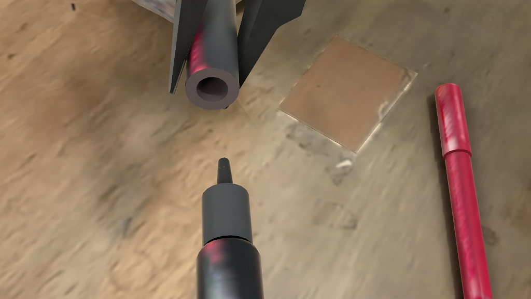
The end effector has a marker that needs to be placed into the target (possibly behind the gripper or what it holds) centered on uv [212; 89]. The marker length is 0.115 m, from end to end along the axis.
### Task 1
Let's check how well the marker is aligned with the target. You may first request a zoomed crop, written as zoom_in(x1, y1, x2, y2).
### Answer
zoom_in(40, 19, 320, 299)
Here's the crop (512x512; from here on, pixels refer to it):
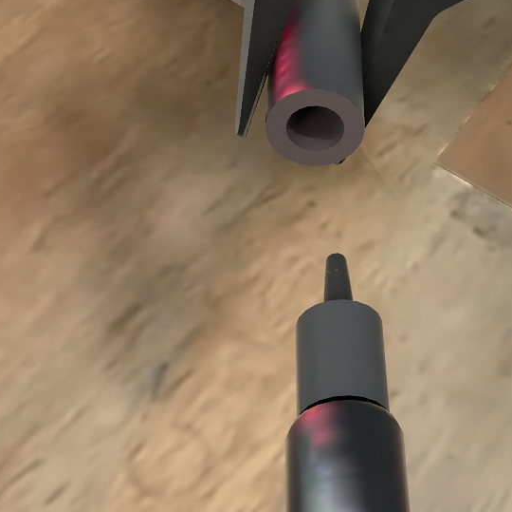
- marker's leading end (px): [336, 258]
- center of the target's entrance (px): [315, 128]
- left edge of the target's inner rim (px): [285, 128]
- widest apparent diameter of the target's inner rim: 58 px
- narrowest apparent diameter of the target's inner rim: 45 px
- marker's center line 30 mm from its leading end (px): [344, 440]
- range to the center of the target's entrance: 16.4 cm
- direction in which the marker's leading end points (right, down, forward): [-0.08, -0.73, 0.68]
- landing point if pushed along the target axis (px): [334, 150]
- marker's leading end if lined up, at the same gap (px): [314, 236]
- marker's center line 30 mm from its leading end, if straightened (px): [338, 437]

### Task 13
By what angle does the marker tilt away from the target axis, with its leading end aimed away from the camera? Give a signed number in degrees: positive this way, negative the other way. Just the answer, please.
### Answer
-1

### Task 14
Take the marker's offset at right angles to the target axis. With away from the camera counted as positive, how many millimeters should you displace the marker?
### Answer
-4 mm

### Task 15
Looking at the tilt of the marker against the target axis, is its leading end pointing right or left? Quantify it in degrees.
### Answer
left, 1°

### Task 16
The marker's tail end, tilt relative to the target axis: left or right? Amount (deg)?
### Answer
right, 1°

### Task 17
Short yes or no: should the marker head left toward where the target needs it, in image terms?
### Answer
Yes

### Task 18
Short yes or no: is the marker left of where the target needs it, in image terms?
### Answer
No
